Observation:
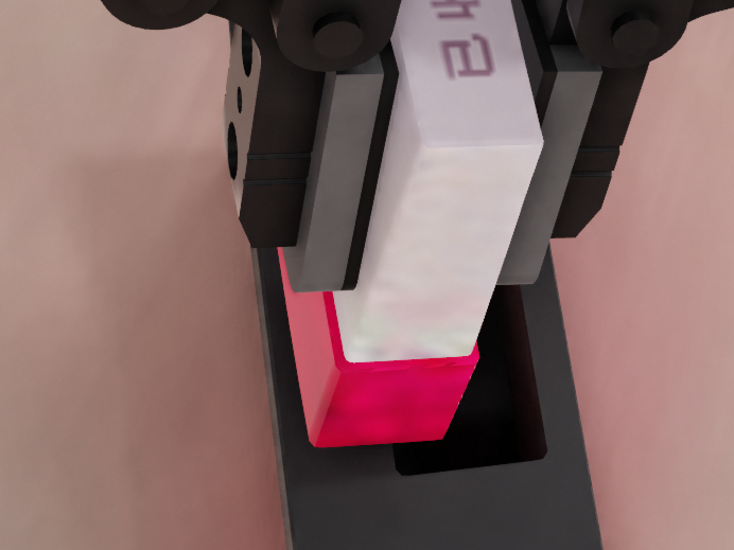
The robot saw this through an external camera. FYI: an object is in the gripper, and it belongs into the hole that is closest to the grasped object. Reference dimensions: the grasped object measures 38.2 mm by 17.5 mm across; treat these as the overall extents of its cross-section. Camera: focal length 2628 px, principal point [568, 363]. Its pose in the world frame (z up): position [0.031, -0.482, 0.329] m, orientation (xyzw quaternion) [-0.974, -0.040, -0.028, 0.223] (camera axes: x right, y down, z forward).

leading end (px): [354, 310]
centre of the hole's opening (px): [451, 327]
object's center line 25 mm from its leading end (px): [390, 209]
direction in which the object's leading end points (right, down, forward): [-0.24, 0.46, 0.85]
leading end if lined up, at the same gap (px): [453, 296]
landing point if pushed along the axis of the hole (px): [354, 341]

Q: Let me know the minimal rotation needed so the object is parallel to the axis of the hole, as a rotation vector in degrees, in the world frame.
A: [3, -9, 0]

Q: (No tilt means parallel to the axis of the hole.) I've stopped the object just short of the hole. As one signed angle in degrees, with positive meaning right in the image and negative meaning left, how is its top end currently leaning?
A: 10°

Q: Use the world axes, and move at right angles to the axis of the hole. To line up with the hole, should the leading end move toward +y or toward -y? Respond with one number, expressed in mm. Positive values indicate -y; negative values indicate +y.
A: -3

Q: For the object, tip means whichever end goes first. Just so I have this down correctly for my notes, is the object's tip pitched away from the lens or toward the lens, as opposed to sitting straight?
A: Toward

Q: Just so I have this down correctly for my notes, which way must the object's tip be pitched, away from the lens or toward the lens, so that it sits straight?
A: Away

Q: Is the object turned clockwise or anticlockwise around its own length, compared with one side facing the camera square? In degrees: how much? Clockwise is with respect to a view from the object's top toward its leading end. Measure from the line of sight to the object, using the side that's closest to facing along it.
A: 25° anticlockwise

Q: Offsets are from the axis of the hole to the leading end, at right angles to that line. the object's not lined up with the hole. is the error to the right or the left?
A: to the left

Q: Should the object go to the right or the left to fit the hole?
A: It should go to the right.

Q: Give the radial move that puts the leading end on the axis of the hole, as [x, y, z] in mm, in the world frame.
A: [12.2, 3.3, 0.0]

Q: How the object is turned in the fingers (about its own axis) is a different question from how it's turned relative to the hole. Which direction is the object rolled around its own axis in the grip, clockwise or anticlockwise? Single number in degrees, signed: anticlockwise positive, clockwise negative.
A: 1

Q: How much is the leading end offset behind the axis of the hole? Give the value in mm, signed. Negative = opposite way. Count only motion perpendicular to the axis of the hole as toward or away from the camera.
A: -3

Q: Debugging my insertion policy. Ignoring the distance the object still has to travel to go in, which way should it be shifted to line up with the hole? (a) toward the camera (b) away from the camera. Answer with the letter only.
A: b

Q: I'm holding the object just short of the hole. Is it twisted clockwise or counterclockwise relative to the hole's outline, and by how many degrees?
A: Counterclockwise, 2 degrees.

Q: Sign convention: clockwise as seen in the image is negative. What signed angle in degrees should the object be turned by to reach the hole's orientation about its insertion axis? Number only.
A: -2

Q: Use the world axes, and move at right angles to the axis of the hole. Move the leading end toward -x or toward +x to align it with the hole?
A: +x
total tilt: 10°
